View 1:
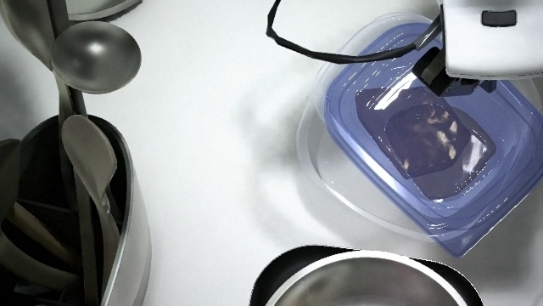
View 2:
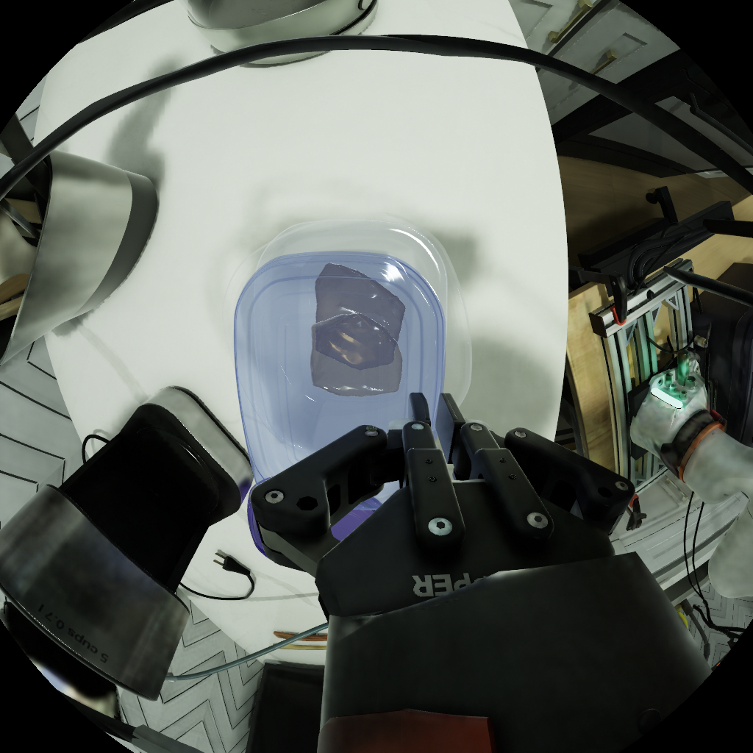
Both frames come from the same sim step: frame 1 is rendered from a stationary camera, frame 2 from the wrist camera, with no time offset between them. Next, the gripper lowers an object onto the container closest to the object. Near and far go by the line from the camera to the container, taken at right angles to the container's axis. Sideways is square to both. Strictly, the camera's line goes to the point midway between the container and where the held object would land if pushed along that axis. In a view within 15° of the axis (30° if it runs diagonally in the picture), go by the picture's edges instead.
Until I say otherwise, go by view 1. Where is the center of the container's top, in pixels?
[420, 108]
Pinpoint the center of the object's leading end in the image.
[436, 127]
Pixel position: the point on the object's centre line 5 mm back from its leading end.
[436, 125]
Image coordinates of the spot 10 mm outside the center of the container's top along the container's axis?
[420, 103]
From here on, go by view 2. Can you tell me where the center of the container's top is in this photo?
[346, 353]
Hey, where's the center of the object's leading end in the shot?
[332, 400]
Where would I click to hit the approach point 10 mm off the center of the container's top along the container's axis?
[344, 358]
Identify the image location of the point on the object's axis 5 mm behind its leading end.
[330, 404]
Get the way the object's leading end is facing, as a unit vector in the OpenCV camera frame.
[0.08, -0.33, 0.94]
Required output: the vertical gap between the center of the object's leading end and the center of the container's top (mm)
15.6 mm
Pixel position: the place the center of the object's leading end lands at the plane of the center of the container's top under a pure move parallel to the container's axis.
[336, 389]
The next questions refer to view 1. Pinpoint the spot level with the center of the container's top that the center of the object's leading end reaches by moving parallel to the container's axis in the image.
[436, 135]
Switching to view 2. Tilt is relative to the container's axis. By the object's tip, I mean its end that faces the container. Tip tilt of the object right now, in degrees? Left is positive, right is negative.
-4°
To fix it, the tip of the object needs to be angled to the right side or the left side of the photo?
It needs to be angled to the left side.
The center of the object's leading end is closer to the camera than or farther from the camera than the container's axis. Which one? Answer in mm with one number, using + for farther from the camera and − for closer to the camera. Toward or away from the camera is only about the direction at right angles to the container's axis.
24.1
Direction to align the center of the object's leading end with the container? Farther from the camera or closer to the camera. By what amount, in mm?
Closer, 24.1 mm
